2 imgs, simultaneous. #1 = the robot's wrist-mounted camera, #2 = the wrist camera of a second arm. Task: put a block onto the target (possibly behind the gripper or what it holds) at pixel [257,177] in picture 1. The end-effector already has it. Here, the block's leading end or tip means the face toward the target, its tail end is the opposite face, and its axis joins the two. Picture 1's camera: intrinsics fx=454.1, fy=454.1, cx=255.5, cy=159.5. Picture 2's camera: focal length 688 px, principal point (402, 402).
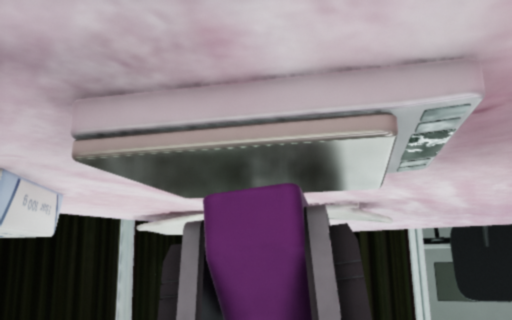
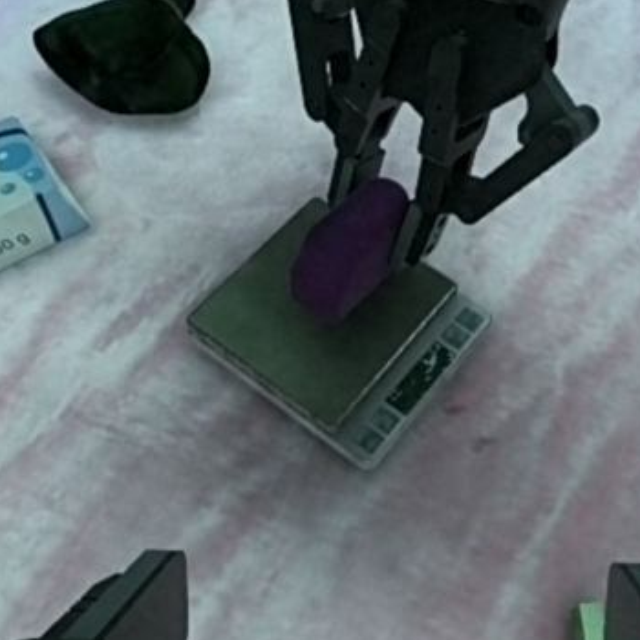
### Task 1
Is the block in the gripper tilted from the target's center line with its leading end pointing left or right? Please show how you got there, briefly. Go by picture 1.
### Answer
Leading end at (269, 212)
30 mm back along its center line: (278, 306)
If it were straight, that would be at (271, 306)
The difference has a component of 6.5 px right
At about 3.18 px/mm, that's 6.5 / 3.18 = 2.0 mm
Its tail end leans asin(2.0 / 30) = 4° that way, so its leading end points left
Answer: left

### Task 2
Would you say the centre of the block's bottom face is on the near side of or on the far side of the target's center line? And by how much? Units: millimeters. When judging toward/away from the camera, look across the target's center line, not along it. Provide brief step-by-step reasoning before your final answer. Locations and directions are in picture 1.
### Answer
Picture 1: leading end at (269, 212), target at (257, 177)
Picture 2: leading end at (353, 269), target at (323, 301)
Let g be the gap along the axis, d the offset away from picture 1's camera, and s the offset to the right in picture 1
s ≈ 3.8 mm
In picture 1 it looks 11.6 mm out along the axis: 0.98 g + 0.17 d = 11.6
In picture 2 it looks 16.3 mm across the axis (right is positive): -0.87 d + 0.49 s = 16.3
Solving: g = 14.7 mm, d = -16.6 mm
Answer: 16.6 mm to the near side

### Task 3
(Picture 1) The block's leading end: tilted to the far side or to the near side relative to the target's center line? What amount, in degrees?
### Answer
7° to the far side

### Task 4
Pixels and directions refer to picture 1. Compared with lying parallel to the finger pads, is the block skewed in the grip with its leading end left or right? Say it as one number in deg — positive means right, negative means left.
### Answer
0
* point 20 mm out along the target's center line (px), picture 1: (258, 231)
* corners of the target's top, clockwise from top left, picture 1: (62, 158), (402, 133), (382, 189), (185, 199)
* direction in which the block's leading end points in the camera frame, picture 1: [-0.09, -0.94, 0.33]
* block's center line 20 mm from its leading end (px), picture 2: (356, 242)
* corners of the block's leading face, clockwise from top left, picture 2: (285, 293), (373, 216), (416, 247), (331, 328)
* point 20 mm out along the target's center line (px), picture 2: (319, 277)
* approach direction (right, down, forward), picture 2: [0.00, 0.41, 0.91]
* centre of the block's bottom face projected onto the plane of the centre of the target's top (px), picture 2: (355, 287)
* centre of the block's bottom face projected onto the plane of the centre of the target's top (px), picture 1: (267, 168)

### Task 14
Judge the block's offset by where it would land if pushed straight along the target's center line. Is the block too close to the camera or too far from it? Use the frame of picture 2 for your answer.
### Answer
Too far

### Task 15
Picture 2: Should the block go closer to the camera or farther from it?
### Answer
Closer
